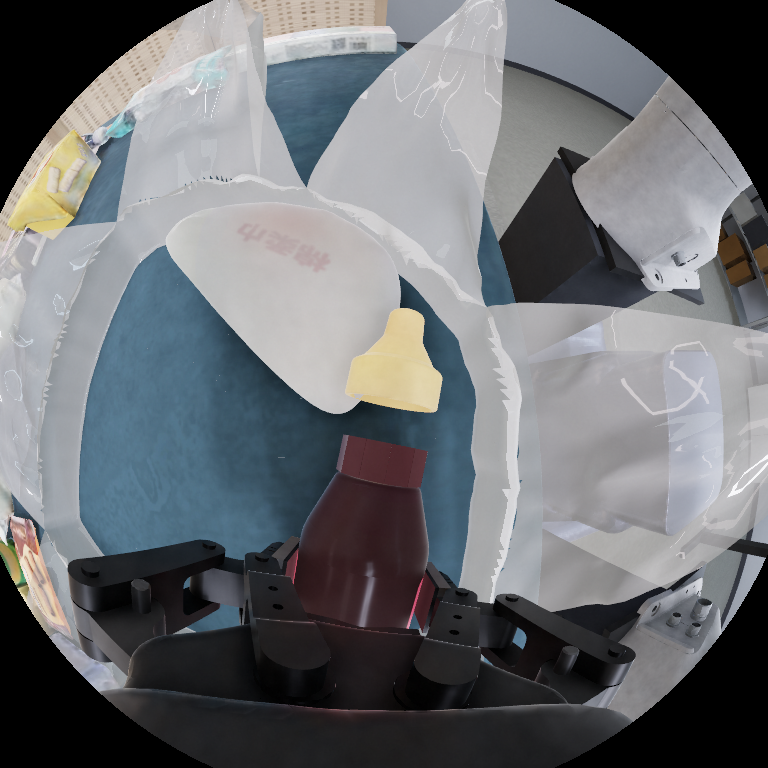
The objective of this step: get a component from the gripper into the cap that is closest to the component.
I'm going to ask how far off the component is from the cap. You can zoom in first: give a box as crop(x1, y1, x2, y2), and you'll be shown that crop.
crop(270, 320, 590, 640)
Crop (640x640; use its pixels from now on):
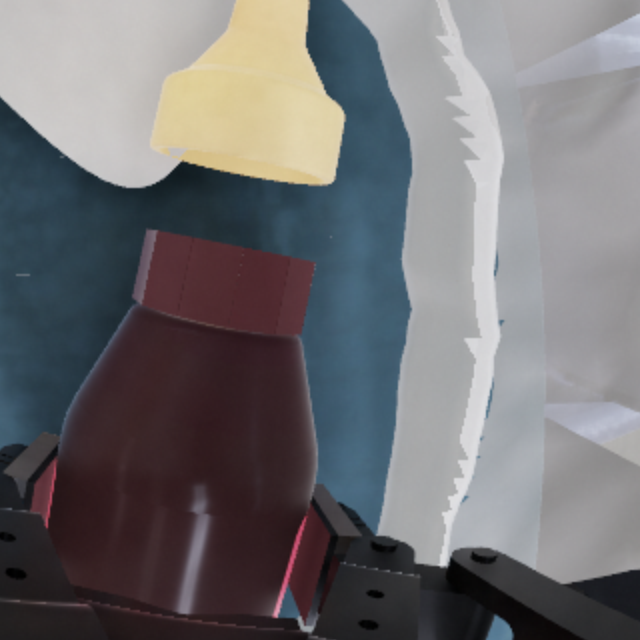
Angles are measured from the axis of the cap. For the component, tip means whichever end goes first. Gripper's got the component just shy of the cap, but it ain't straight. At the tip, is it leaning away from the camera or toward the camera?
Away
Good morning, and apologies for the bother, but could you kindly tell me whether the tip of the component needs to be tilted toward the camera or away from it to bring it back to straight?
Toward
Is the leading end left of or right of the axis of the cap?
right
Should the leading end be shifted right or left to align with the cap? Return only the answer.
left
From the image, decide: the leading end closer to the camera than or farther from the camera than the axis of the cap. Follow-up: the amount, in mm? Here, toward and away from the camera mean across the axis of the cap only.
Can't tell exactly from this view: probably between 16.0 mm closer and 4.0 mm farther. I'd look again from closer, or from another side.
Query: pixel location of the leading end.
(232, 246)
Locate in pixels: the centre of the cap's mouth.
(241, 166)
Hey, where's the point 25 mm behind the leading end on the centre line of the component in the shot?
(209, 359)
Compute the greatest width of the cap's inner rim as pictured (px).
167
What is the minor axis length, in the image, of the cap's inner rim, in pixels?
16
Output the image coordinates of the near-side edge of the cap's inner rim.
(242, 157)
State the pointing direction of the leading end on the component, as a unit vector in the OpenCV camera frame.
[0.20, -0.96, 0.22]
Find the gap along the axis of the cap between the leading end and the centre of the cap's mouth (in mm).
18.0
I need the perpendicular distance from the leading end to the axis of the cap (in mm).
7.7
